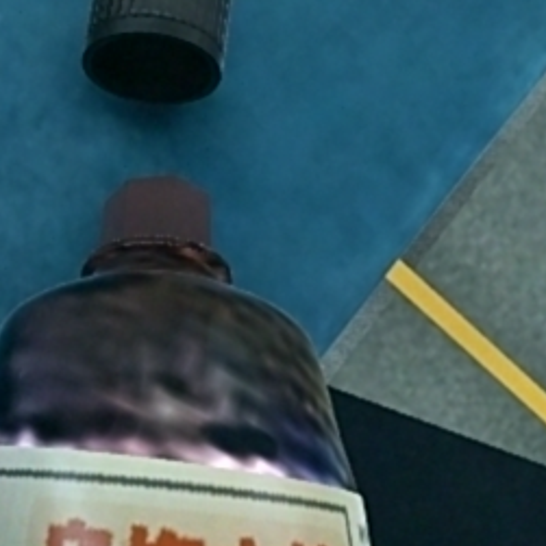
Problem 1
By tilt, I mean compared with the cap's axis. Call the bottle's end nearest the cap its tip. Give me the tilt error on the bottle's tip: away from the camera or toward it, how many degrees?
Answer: Away from the camera, 27°
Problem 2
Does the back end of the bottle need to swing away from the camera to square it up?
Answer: Yes
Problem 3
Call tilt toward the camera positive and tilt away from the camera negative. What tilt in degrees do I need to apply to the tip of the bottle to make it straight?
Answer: +27°
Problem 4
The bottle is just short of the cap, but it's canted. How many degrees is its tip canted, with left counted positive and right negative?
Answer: +4°
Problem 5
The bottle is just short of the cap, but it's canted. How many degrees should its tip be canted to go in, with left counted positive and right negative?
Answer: -4°
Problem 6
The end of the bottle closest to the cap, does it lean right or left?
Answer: It leans left.
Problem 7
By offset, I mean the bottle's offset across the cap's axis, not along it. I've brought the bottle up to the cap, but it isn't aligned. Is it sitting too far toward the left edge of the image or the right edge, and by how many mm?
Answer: The right edge, 6.3 mm
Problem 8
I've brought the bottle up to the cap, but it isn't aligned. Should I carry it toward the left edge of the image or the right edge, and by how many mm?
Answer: The left edge, 6.3 mm
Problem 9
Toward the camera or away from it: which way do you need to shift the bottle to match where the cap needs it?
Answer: Toward
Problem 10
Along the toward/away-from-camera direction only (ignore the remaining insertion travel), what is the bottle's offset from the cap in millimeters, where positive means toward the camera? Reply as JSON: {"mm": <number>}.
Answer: {"mm": -4.8}
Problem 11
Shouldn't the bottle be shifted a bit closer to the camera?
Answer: Yes
